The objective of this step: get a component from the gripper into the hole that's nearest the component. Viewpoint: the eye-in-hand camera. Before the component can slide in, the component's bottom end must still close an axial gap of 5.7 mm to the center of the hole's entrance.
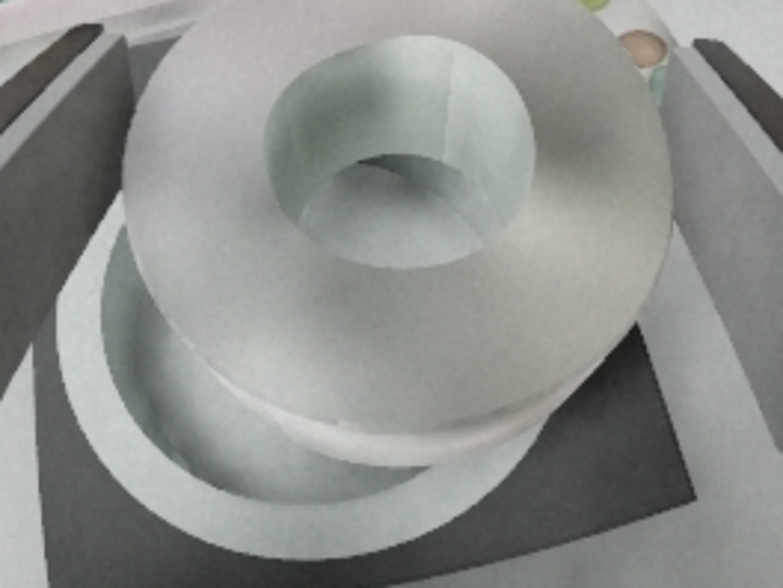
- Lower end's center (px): (400, 245)
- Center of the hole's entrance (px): (304, 288)
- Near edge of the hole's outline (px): (346, 503)
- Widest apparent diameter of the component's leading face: 436 px
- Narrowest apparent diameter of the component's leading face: 398 px
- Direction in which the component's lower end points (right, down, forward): [-0.01, 0.55, 0.84]
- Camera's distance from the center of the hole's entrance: 11.6 cm
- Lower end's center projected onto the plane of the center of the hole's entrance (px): (401, 260)
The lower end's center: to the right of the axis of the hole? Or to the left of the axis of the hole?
Right
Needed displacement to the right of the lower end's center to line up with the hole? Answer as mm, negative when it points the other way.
-15.6
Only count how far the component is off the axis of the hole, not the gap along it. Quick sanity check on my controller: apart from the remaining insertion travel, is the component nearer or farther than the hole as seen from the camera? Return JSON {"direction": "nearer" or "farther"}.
{"direction": "farther"}
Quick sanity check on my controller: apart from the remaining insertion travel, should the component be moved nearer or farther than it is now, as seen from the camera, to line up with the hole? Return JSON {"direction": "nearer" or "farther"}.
{"direction": "nearer"}
